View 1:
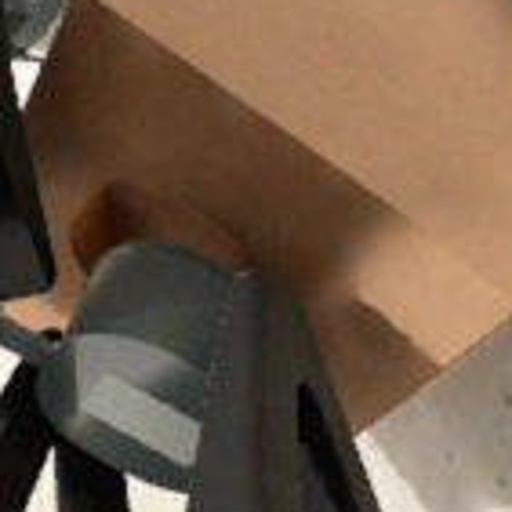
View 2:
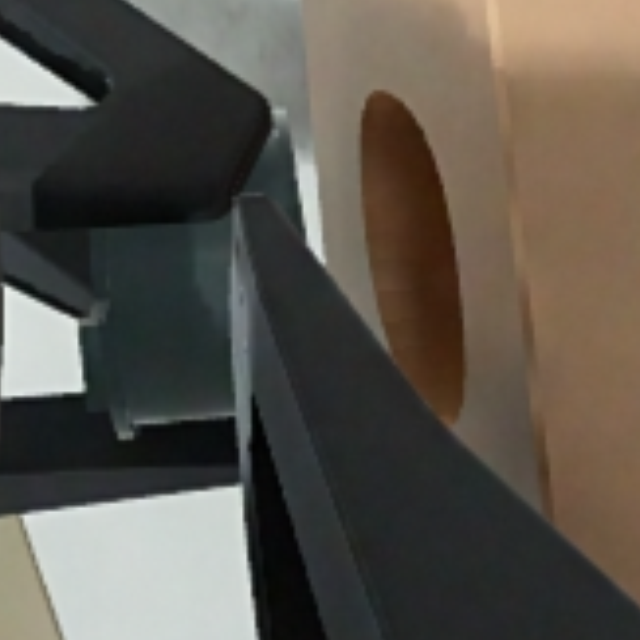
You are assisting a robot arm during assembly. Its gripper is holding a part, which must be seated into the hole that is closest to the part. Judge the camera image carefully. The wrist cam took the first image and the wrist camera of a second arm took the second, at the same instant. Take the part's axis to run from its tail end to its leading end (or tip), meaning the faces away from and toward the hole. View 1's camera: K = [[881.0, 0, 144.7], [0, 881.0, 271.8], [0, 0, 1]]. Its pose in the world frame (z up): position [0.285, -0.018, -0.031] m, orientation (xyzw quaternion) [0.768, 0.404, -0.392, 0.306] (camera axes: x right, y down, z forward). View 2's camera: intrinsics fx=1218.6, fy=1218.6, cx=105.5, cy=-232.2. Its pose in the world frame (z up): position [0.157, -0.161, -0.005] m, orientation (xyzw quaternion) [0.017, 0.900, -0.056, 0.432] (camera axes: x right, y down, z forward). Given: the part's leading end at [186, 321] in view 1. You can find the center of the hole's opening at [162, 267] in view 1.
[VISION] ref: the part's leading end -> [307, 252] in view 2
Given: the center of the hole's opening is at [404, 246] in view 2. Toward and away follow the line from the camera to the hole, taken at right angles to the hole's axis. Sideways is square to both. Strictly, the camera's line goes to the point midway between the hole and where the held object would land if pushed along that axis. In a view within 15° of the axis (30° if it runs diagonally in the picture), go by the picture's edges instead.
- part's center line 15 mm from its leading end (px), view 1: [159, 392]
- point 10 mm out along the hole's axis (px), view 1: [135, 305]
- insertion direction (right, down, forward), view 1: [0.43, -0.59, 0.68]
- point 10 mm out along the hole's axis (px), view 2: [303, 254]
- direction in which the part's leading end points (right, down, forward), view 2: [0.99, -0.14, -0.09]
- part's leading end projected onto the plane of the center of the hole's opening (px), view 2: [385, 246]
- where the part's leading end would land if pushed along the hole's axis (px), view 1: [206, 289]

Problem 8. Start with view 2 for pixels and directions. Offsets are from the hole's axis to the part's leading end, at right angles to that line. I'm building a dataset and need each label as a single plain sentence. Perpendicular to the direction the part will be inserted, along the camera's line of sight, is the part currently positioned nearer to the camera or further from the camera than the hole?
It is positioned further from the camera.

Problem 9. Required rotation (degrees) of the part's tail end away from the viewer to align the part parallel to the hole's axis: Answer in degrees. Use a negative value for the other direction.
-8.6

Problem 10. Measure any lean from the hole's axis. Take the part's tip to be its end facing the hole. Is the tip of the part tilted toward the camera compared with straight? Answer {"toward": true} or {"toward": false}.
{"toward": true}

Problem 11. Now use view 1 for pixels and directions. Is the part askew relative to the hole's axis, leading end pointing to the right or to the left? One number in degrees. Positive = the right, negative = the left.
-8.2
